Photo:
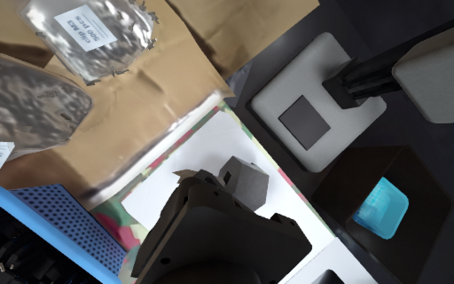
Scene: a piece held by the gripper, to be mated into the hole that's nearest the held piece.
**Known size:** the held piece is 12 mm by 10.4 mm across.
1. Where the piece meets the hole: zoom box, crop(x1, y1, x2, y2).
crop(160, 130, 260, 230)
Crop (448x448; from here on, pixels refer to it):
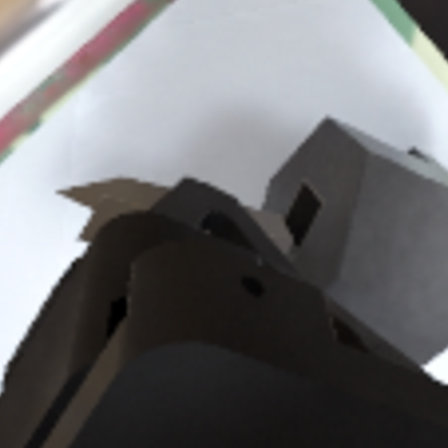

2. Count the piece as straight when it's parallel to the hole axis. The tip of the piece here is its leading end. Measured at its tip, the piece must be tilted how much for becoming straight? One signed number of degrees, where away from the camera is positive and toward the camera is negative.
-13°

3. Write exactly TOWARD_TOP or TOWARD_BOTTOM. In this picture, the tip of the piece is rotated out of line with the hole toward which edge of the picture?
TOWARD_TOP

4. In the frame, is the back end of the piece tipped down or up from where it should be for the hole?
down

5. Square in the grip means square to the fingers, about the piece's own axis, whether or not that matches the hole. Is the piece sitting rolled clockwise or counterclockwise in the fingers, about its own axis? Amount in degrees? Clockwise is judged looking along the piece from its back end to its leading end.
Hard to tell from this view: probably between 14° clockwise and 24° counterclockwise. I'd look again from closer, or from another side.

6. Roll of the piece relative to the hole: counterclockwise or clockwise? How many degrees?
Can't tell exactly from this view: somewhere between 37° clockwise and 2° counterclockwise. I'd look again from closer, or from another side.

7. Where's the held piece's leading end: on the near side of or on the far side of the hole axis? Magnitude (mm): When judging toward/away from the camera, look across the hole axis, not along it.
Hard to tell from this view: somewhere between 3.0 mm to the near side and 7.0 mm to the far side. A closer look or another angle would help.

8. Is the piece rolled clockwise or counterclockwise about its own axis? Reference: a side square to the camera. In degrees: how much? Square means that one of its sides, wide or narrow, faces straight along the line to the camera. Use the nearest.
Unclear from this view: probably between 45° clockwise and 7° clockwise. A closer look or another angle would help.
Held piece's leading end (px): (275, 245)
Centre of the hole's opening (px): (297, 221)
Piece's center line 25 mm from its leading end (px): (192, 227)
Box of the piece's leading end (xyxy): [257, 214, 295, 277]
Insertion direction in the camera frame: [0.84, 0.42, 0.34]
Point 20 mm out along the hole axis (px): (229, 193)
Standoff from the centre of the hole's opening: 2.5 mm
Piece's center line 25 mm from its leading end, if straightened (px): (188, 211)
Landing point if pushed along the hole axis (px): (283, 248)
